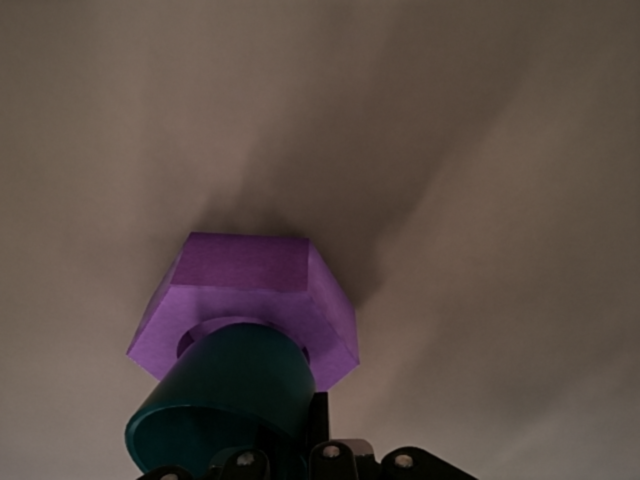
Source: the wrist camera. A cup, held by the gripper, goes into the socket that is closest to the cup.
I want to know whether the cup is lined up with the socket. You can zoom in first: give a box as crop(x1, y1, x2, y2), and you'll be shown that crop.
crop(110, 170, 420, 480)
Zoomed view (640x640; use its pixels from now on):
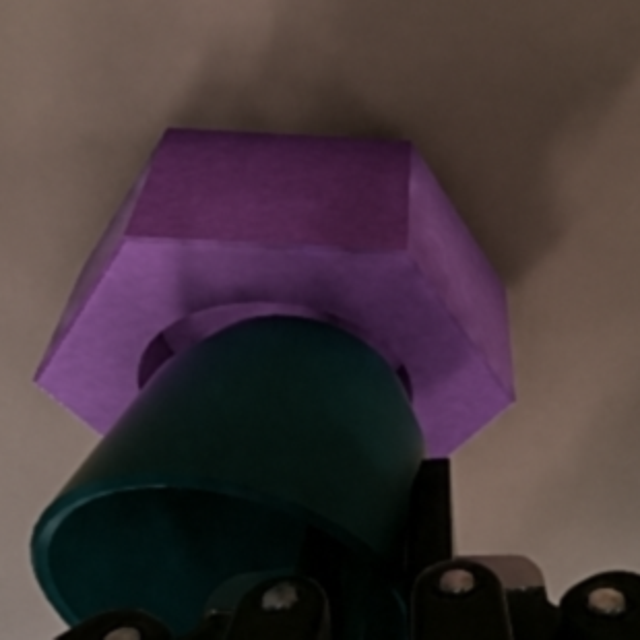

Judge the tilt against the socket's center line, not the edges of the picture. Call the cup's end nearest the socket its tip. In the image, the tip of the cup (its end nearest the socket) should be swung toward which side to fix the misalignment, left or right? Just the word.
left

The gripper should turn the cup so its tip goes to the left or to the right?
So the tip goes to the left.

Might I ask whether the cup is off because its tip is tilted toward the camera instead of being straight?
No

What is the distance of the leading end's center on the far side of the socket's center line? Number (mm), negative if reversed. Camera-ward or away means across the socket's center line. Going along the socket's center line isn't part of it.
-8.5

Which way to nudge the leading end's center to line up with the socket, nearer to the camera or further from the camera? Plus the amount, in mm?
8.5 mm further

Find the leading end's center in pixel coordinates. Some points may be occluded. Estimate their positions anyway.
(301, 396)

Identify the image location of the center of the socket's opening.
(276, 393)

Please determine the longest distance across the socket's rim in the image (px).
276

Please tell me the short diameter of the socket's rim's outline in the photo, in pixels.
165

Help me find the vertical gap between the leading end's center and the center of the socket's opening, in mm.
5.8

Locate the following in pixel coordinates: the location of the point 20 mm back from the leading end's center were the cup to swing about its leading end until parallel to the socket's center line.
(288, 488)

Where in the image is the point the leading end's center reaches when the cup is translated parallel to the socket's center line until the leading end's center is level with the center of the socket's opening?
(304, 372)
